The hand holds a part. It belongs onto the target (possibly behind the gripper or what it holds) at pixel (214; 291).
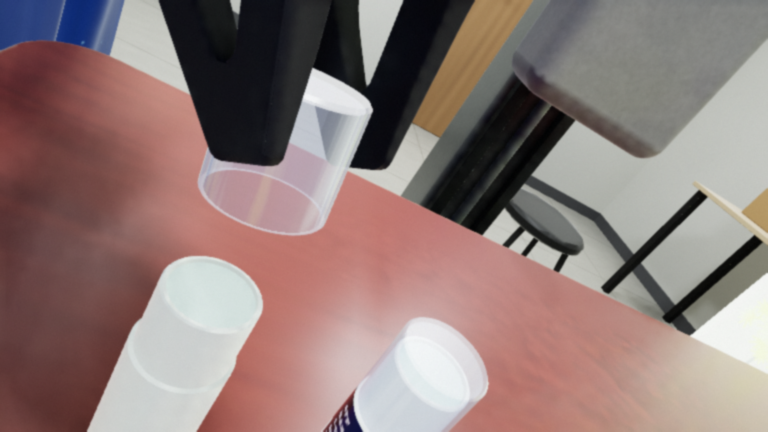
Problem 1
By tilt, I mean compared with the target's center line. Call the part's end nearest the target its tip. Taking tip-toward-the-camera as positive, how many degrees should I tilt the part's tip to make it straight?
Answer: -6 degrees

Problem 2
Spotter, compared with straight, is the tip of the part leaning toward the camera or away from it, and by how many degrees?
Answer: Toward the camera, 6°

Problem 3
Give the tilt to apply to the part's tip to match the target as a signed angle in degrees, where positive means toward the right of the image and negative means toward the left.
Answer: -7°

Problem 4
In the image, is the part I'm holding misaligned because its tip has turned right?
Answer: Yes
